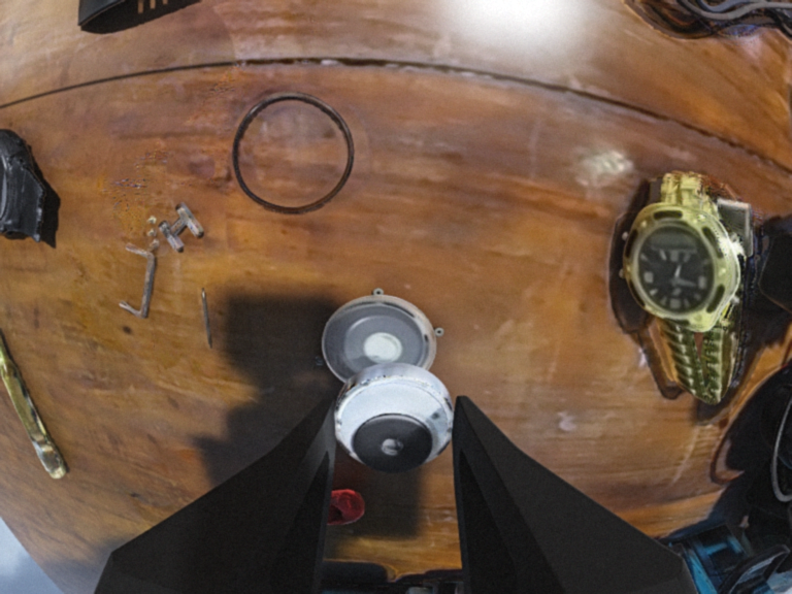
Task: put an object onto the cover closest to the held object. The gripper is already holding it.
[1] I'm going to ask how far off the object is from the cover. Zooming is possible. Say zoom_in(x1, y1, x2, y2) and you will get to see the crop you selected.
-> zoom_in(200, 210, 520, 530)
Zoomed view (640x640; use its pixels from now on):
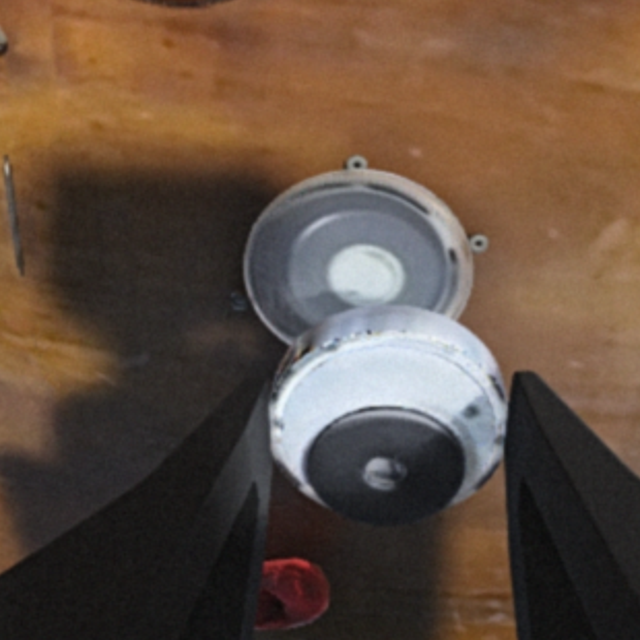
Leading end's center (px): (388, 405)
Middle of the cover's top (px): (363, 282)
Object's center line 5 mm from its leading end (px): (388, 425)
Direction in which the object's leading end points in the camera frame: [0.00, -0.34, 0.94]
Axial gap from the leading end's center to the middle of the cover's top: 33 mm
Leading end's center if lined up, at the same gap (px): (352, 390)
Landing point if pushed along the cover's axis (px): (392, 296)
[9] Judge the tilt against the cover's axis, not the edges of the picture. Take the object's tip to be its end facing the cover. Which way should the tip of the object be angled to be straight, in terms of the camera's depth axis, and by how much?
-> Toward the camera, 2°
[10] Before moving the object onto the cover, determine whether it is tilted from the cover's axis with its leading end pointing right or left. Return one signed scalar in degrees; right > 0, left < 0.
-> -1
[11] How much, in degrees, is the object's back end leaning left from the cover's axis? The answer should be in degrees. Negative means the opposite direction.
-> -1
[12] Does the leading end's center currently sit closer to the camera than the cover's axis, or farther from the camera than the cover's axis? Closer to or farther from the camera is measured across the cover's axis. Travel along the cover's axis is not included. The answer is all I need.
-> Farther
